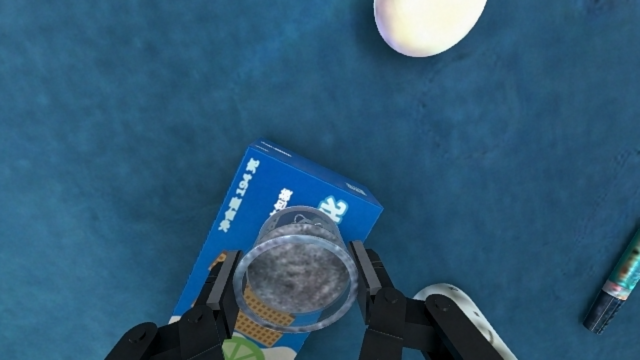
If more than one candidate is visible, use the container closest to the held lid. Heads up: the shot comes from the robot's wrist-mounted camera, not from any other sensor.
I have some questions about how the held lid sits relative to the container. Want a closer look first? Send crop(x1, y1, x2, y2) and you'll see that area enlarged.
crop(200, 140, 410, 350)
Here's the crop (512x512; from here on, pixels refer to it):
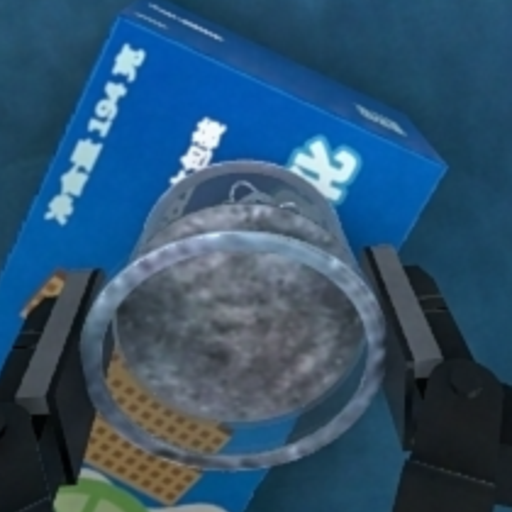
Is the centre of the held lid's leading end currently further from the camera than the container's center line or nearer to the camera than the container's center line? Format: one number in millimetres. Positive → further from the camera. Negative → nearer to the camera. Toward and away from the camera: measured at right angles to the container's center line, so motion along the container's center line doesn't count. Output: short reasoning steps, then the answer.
Leading end at (237, 340), container at (242, 318)
Gap along the axis ≈ 13.5 mm
Pushed straight on, it lands at (237, 303)
Its miss has a component of 15.3 px nearer to the camera
Scale that way ≈ 3.86 px/mm
Offset = 15.3 / 3.86 = 4.0 mm
Answer: -4.0
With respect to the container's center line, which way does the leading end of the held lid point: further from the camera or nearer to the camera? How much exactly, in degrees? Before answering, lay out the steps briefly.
Leading end at (237, 340)
10 mm back along its center line: (236, 378)
If it were straight, that would be at (236, 373)
The difference has a component of 5.3 px further from the camera
At about 4.45 px/mm, that's 5.3 / 4.45 = 1.2 mm
Its tail end leans asin(1.2 / 10) = 7° that way, so its leading end points nearer to the camera
Answer: 7° nearer
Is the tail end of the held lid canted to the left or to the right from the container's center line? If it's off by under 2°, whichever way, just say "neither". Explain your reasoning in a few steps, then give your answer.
Leading end at (237, 340)
10 mm back along its center line: (236, 378)
If it were straight, that would be at (236, 373)
The difference has a component of 0.3 px to the right
At about 5.25 px/mm, that's 0.3 / 5.25 = 0.1 mm
Its tail end leans asin(0.1 / 10) = 1° that way, so its leading end points to the left
Answer: neither
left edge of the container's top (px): (111, 319)
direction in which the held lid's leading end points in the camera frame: [-0.07, -0.37, 0.92]
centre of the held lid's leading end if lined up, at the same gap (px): (242, 357)
